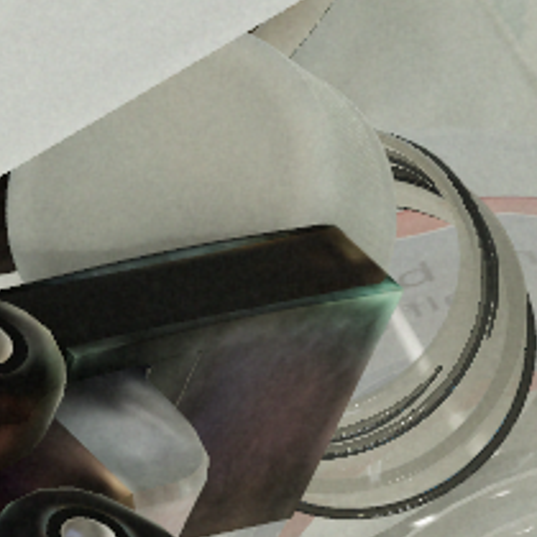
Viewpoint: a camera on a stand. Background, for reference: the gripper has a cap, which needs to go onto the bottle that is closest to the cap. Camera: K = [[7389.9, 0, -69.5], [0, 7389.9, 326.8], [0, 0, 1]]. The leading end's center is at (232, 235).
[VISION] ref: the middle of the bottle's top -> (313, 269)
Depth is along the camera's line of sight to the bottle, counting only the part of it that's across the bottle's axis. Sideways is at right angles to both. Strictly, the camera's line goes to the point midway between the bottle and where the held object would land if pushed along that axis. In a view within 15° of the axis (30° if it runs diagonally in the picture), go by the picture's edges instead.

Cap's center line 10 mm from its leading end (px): (177, 196)
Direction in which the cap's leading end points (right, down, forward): [0.42, 0.27, 0.87]

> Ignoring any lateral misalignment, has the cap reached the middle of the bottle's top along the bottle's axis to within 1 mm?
No
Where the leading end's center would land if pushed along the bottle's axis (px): (268, 294)
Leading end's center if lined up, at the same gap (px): (277, 209)

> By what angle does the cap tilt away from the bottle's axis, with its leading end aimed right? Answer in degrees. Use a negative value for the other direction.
11

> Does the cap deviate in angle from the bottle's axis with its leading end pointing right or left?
Right

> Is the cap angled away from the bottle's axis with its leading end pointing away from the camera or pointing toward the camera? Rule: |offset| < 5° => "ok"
ok
